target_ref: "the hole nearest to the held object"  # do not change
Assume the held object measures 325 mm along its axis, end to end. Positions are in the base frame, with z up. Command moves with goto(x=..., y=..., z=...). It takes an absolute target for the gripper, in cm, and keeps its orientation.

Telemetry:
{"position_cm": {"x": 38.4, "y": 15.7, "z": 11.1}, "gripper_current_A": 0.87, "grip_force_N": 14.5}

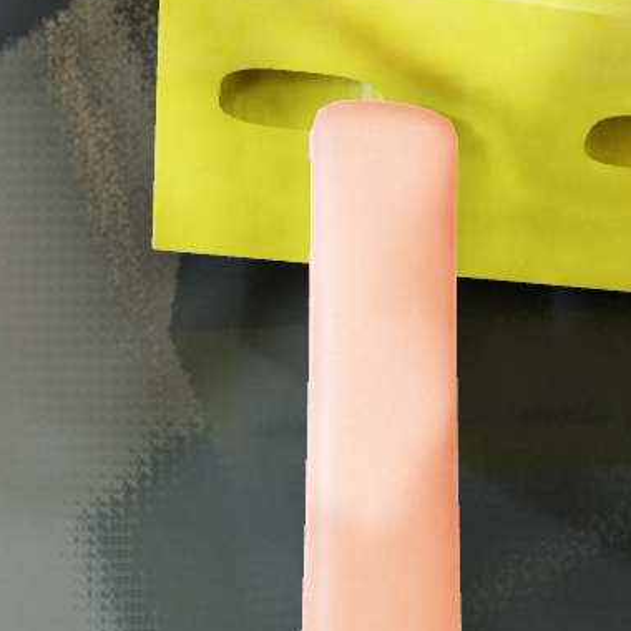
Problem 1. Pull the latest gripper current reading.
0.87 A
